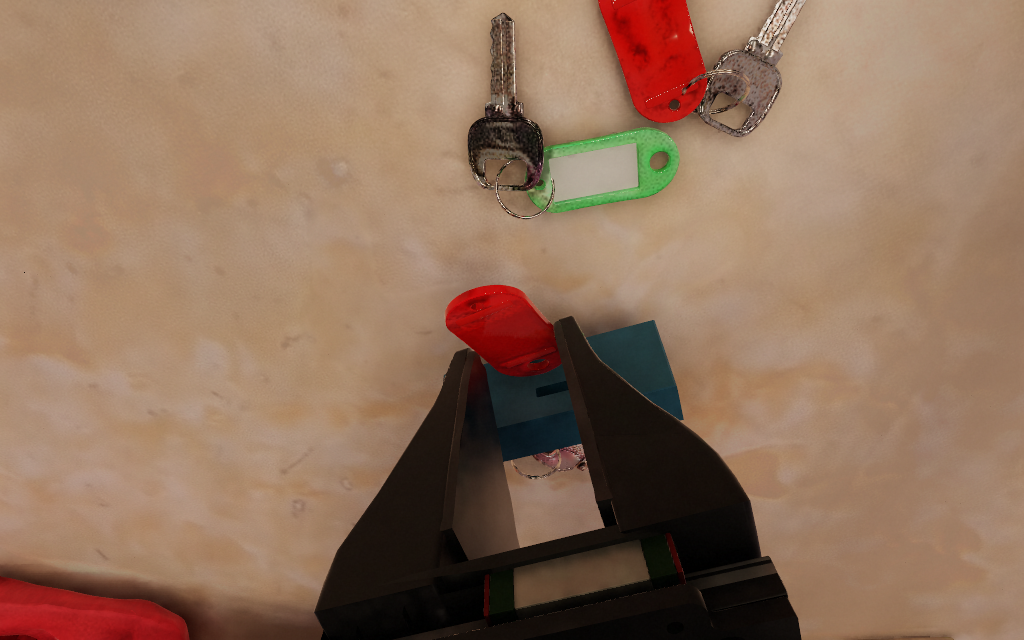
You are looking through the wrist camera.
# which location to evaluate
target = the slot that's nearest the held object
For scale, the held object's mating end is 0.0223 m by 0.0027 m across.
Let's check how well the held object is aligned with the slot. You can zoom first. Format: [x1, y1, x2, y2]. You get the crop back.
[360, 150, 660, 450]
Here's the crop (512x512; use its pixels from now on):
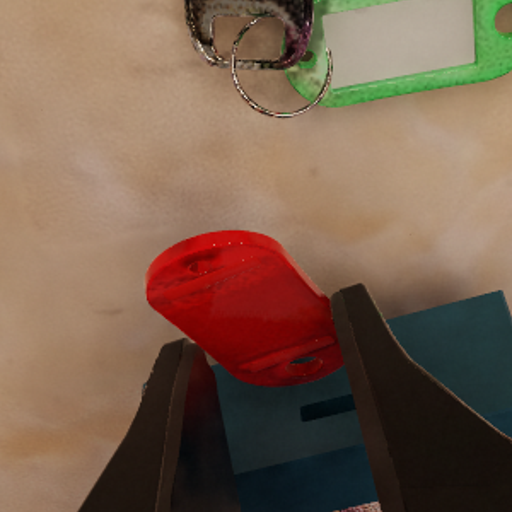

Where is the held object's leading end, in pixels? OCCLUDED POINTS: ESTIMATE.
[316, 373]

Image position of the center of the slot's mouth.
[362, 399]

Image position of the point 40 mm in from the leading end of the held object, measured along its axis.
[214, 274]

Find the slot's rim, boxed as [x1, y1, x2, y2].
[299, 375, 427, 423]

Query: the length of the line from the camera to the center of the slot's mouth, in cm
19.5 cm

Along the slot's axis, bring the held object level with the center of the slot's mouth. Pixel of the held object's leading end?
[330, 407]

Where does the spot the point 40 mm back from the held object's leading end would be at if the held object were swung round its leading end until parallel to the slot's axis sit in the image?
[247, 203]

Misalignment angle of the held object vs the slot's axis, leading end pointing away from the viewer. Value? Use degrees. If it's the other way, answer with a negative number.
+16

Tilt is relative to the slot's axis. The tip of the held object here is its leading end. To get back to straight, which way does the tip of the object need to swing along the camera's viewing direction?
Toward the camera

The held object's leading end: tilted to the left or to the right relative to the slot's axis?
Right

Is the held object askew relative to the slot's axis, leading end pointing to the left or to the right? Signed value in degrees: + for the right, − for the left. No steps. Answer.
+12

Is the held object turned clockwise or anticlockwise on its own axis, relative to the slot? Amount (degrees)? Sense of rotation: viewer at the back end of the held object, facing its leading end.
0°
